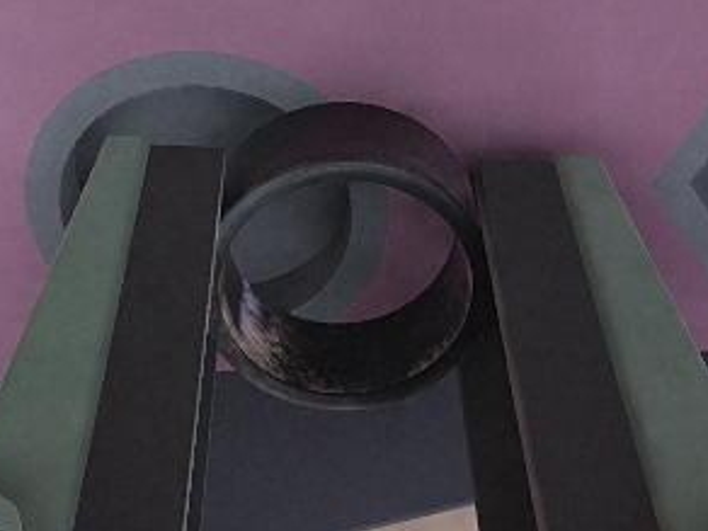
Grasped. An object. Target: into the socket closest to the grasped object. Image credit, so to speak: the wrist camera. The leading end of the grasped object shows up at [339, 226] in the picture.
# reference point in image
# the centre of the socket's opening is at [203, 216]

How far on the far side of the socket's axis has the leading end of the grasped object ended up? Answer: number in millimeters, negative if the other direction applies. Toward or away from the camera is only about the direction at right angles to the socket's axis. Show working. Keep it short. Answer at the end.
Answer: Leading end at [339, 226], socket at [203, 216]
Gap along the axis ≈ 3.1 mm
Pushed straight in, it lands at [340, 210]
Its miss has a component of 24.0 px nearer to the camera
Scale that way ≈ 7.24 px/mm
Offset = 24.0 / 7.24 = 3.3 mm
Answer: -3.3
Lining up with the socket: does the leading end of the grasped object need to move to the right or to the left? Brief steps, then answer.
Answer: Leading end at [339, 226], socket at [203, 216]
Gap along the axis ≈ 3.1 mm
Pushed straight in, it lands at [340, 210]
Its miss has a component of 134.9 px to the right
Scale that way ≈ 8.84 px/mm
Offset = 134.9 / 8.84 = 15.3 mm
Answer: left
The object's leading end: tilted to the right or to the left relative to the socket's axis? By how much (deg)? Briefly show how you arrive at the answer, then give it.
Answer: Leading end at [339, 226]
10 mm back along its center line: [342, 272]
If it were straight, that would be at [336, 282]
The difference has a component of 4.3 px to the right
At about 9.73 px/mm, that's 4.3 / 9.73 = 0.4 mm
Its rear end leans asin(0.4 / 10) = 2° that way, so its leading end points to the left
Answer: 2° left
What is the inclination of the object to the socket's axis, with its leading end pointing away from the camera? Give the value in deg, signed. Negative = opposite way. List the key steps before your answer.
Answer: Leading end at [339, 226]
10 mm back along its center line: [342, 272]
If it were straight, that would be at [336, 282]
The difference has a component of 10.4 px nearer to the camera
At about 7.69 px/mm, that's 10.4 / 7.69 = 1.4 mm
Its rear end leans asin(1.4 / 10) = 8° that way, so its leading end points further from the camera
Answer: +8
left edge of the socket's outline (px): [58, 196]
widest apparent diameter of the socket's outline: 295 px
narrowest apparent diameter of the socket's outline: 239 px
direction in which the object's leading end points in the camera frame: [0.06, -0.50, 0.87]
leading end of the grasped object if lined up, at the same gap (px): [200, 231]
